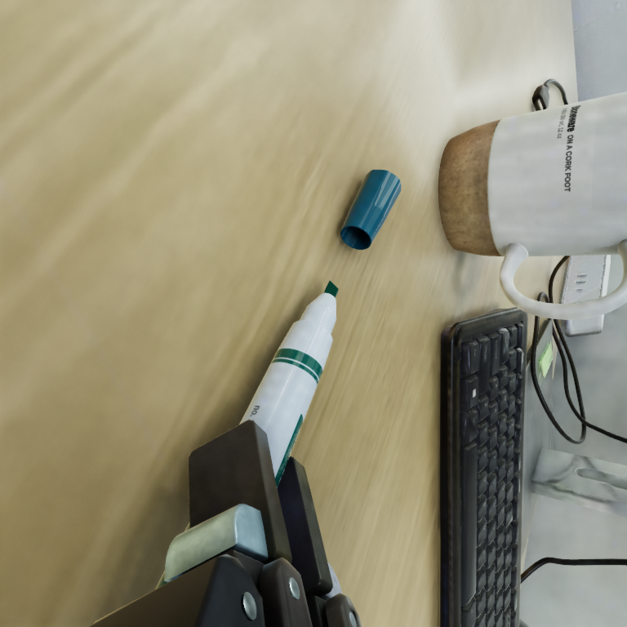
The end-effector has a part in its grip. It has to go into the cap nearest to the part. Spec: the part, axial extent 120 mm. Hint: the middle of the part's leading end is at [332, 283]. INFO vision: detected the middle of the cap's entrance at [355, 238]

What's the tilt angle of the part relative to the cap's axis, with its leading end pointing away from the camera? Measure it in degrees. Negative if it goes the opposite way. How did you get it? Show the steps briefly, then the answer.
If it were straight, the part would be seen about 57° from end-on
It's seen about 52° from end-on
Its tail end leans 57 - 52 = 5° towards the camera, so its leading end points away from the camera
So: 5
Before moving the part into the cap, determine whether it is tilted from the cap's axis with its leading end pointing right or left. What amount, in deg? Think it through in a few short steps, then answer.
Leading end at [332, 283]
50 mm back along its center line: [281, 394]
If it were straight, that would be at [275, 396]
The difference has a component of 4.8 px right
At about 3.05 px/mm, that's 4.8 / 3.05 = 1.6 mm
Its tail end leans asin(1.6 / 50) = 2° that way, so its leading end points left
So: left, 2°
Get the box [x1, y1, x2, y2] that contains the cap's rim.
[341, 226, 370, 249]
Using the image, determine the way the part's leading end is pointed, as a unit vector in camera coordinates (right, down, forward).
[0.35, -0.76, 0.55]
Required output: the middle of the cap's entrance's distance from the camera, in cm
18.3 cm
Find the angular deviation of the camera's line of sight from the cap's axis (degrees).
50°
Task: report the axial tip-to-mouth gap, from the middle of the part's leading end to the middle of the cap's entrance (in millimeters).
25.6 mm
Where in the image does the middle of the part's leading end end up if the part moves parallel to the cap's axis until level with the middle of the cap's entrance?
[355, 237]
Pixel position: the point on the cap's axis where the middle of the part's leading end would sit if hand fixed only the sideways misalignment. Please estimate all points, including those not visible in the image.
[332, 284]
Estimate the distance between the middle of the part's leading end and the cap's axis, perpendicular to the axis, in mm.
0.6 mm
